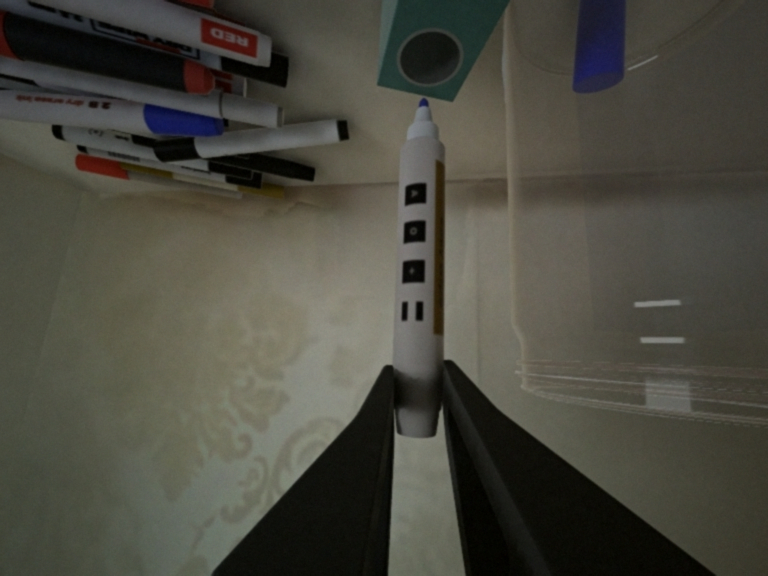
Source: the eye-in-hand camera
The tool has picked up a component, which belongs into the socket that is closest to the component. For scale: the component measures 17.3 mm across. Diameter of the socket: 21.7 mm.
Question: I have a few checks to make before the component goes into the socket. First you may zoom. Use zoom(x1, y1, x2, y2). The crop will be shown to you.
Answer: zoom(280, 0, 540, 260)
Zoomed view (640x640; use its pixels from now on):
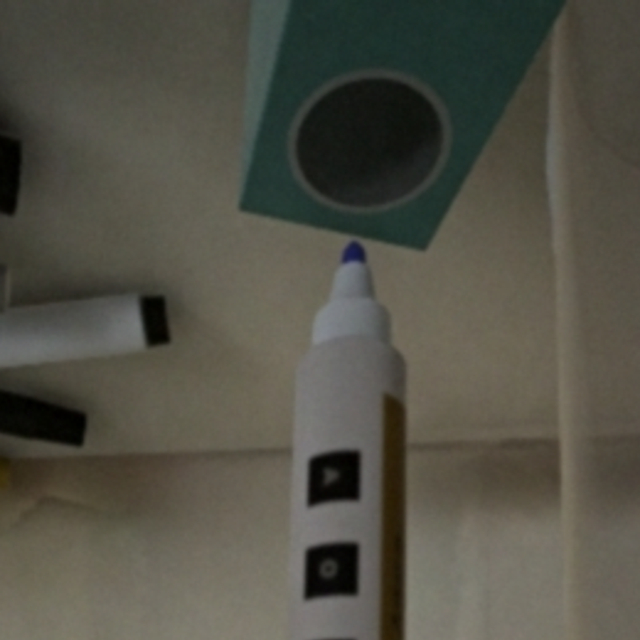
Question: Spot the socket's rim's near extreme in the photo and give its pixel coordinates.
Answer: (371, 78)
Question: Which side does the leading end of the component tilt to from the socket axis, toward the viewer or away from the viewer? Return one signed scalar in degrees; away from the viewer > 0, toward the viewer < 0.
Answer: 0.0
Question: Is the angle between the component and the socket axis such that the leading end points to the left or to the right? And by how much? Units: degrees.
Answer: 0.5° left
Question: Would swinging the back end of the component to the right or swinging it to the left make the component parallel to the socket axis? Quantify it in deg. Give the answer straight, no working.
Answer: 0.5° left
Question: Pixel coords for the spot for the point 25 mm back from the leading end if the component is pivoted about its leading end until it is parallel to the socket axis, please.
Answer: (349, 380)
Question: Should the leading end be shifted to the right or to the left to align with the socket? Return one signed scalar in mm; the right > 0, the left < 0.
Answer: 1.7
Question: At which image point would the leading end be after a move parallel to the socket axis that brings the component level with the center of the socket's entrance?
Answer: (355, 213)
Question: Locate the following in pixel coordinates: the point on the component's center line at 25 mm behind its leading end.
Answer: (351, 380)
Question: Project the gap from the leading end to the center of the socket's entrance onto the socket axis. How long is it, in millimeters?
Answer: 5.6 mm
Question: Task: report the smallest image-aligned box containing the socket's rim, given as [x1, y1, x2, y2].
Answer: [296, 78, 442, 206]
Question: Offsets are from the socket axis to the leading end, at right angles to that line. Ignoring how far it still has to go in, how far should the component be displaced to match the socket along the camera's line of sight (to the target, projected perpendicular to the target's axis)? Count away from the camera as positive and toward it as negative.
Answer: -12.1 mm
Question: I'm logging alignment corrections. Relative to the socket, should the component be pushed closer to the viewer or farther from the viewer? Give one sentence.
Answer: It should be pushed closer to the viewer.
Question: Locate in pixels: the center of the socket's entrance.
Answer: (368, 148)
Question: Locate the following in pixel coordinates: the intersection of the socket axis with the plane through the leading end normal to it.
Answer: (367, 179)
